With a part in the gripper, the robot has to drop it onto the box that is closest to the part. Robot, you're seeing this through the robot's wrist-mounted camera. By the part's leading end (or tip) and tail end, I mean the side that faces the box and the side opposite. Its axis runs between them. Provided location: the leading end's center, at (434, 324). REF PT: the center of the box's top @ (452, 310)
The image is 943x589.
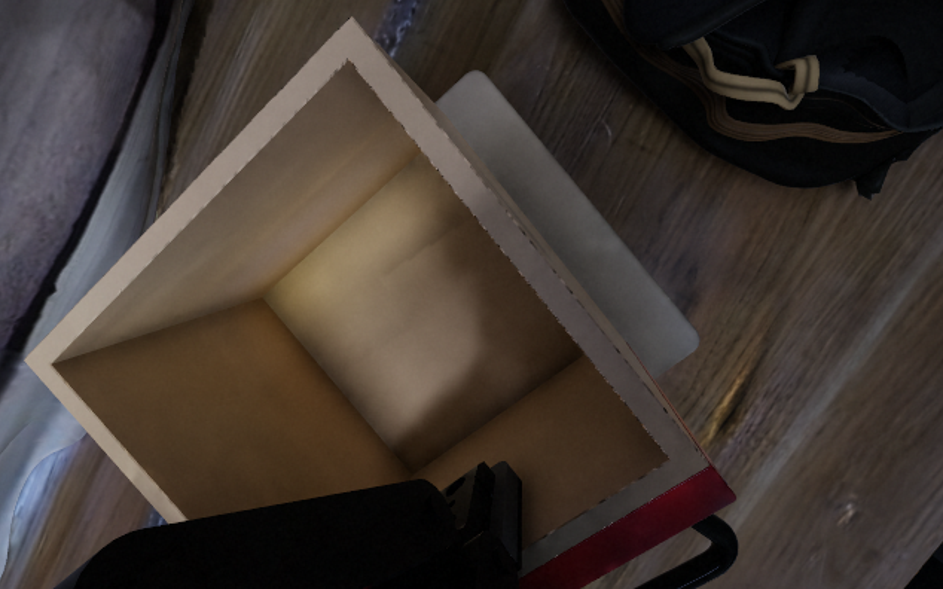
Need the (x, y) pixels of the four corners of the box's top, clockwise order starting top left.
(237, 283), (476, 62), (708, 343), (430, 537)
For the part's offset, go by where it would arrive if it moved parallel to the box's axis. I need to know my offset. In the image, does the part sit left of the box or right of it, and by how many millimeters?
Left of it, 5.0 mm
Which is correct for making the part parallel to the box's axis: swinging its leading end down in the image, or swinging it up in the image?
down
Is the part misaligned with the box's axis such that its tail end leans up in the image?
no
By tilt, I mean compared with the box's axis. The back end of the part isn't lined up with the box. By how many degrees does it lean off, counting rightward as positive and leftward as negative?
+1.6°
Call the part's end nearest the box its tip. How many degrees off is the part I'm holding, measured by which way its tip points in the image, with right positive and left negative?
-1.6°
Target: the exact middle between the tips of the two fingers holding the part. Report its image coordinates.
(507, 529)
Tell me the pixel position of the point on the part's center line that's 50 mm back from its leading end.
(398, 365)
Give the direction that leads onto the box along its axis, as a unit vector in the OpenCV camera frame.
[0.17, -0.07, 0.98]
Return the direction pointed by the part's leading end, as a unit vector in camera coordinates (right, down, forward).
[0.14, -0.18, 0.97]
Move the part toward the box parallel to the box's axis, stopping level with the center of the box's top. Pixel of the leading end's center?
(441, 320)
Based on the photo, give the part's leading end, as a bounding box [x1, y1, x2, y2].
[249, 113, 639, 503]
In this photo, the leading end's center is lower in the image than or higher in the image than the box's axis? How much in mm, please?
lower, 4.4 mm
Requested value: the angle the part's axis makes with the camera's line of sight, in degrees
19.2°
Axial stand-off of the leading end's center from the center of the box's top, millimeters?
Can't tell exactly from nearly end-on: roughly 0 to 20 mm. A side view would settle it.
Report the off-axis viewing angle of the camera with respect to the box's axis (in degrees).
13.7°
